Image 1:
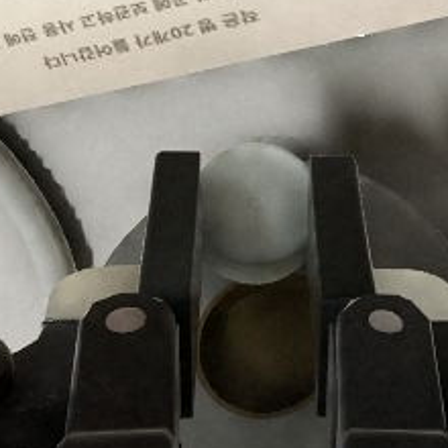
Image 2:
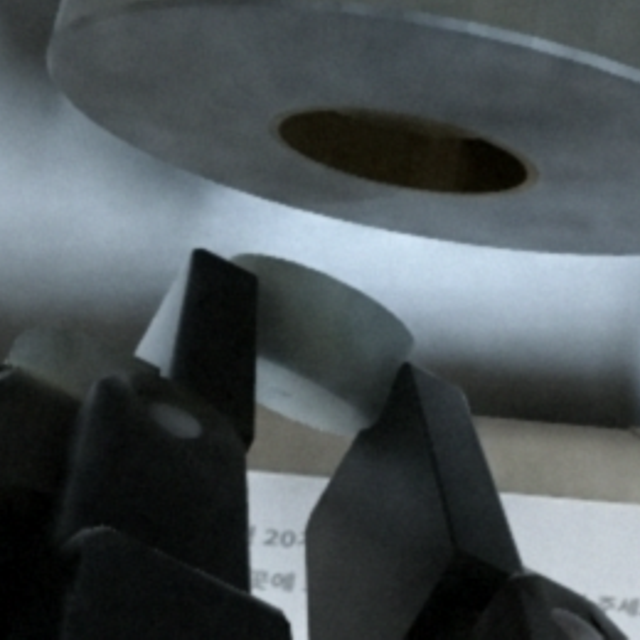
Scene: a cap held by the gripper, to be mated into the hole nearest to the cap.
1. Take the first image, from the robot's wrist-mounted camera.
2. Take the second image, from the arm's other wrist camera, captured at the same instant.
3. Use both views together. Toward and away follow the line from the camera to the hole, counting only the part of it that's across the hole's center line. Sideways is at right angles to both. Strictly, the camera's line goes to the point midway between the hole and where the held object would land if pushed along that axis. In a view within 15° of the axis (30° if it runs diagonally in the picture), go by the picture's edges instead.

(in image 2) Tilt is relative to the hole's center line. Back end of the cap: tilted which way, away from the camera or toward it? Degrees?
Toward the camera, 9°
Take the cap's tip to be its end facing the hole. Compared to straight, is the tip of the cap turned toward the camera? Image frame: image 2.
No
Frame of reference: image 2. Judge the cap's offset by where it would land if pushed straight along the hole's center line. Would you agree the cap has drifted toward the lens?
No
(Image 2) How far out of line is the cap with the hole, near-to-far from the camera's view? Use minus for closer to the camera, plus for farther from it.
+16 mm
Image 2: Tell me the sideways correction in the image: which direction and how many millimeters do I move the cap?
Right, 5 mm
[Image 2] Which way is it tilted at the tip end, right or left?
right
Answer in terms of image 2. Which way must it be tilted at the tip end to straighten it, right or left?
left
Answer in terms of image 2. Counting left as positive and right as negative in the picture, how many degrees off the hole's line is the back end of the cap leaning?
11°
